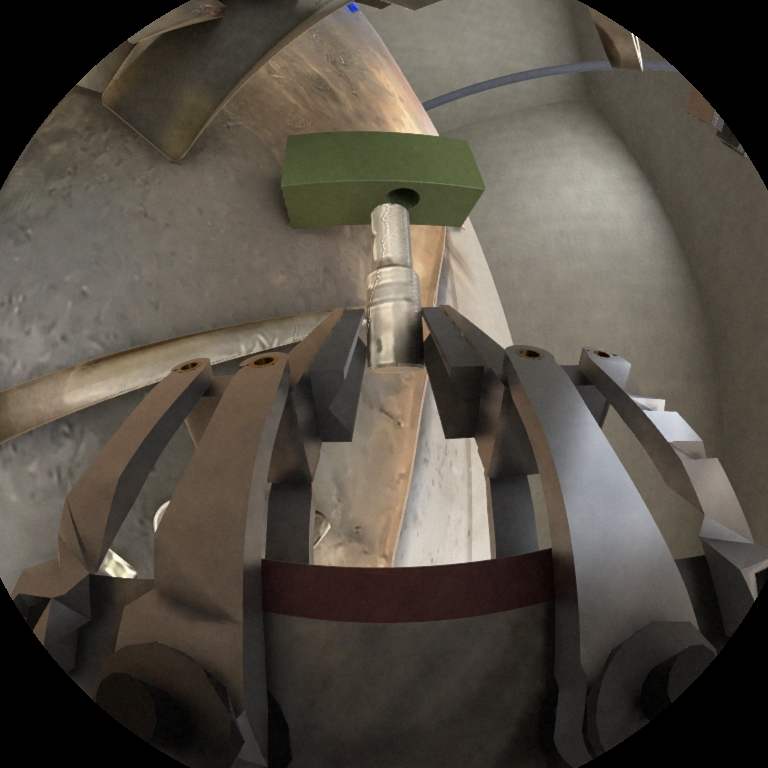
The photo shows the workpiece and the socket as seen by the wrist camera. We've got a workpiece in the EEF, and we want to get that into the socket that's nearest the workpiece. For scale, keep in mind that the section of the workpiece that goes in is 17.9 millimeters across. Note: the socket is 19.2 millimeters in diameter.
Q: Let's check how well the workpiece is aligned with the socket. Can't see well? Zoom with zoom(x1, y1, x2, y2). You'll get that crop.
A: zoom(240, 70, 480, 310)
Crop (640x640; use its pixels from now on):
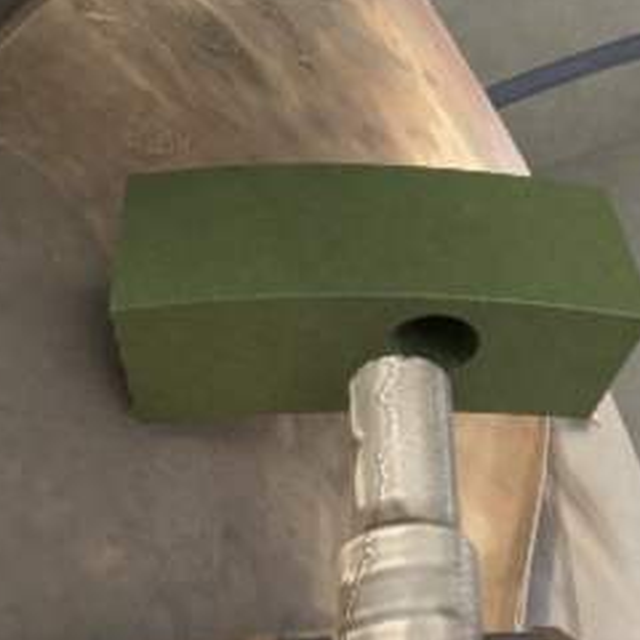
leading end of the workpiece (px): [399, 384]
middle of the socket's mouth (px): [431, 345]
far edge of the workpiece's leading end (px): [404, 412]
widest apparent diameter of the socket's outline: 97 px
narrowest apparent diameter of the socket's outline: 58 px
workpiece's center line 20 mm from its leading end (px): [403, 476]
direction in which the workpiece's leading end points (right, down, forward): [-0.03, -1.00, 0.09]
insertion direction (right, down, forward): [-0.09, -0.99, 0.08]
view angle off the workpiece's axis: 52 degrees
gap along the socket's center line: 17.3 mm
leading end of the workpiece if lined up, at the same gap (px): [442, 411]
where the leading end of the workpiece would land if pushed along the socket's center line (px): [389, 317]
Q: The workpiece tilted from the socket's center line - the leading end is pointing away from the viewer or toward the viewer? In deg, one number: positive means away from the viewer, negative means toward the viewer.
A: +1
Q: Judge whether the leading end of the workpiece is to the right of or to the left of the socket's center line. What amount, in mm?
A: 7.1 mm left
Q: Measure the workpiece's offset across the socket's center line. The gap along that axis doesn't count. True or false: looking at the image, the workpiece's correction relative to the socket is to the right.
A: True
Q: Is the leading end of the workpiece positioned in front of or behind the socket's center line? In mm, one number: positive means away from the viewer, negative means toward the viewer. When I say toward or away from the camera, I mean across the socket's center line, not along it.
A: -10.5
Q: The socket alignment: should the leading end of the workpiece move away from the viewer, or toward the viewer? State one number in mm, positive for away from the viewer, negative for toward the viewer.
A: +10.5
